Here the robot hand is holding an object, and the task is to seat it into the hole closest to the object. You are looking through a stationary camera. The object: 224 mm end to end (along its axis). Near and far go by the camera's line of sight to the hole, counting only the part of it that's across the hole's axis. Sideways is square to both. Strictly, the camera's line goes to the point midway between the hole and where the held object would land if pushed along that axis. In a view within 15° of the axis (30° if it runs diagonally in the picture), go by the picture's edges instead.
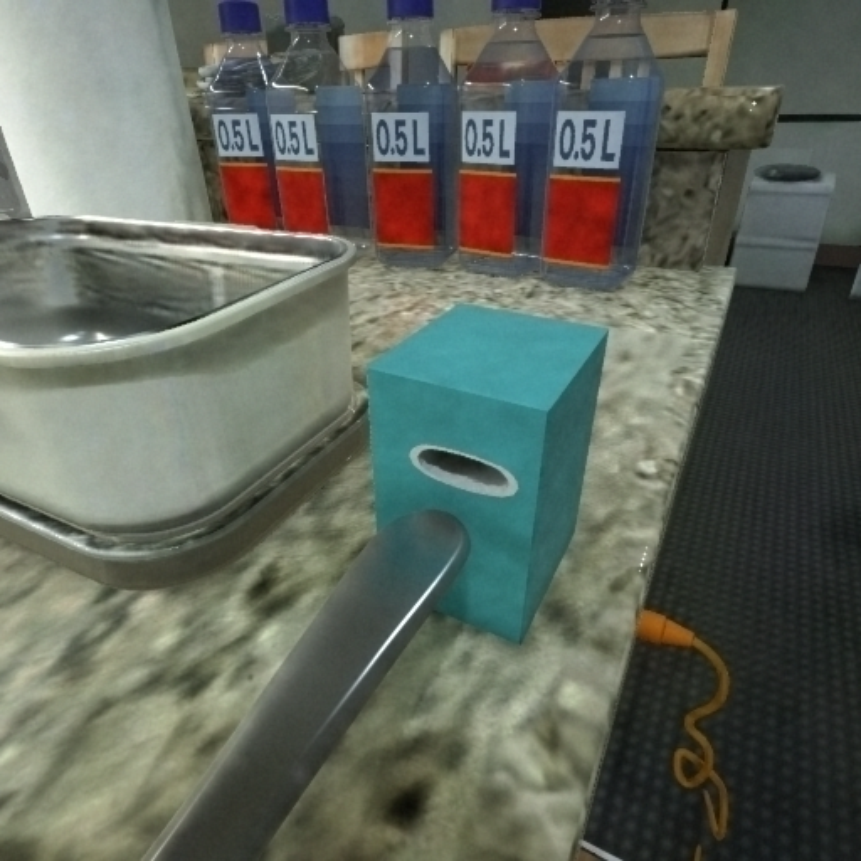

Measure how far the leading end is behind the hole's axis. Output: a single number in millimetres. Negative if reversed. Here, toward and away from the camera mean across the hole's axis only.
8.2
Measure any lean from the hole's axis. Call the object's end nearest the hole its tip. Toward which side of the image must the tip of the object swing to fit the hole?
Right
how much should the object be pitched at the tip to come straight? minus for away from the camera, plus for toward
+10°
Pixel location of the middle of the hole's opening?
(461, 471)
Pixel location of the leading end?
(443, 516)
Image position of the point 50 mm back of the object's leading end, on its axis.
(321, 686)
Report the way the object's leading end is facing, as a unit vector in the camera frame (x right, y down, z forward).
[0.37, -0.36, 0.86]
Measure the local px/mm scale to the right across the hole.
4.7
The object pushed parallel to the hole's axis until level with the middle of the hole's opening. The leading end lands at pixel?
(455, 501)
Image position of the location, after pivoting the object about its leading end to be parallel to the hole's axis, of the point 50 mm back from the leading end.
(293, 703)
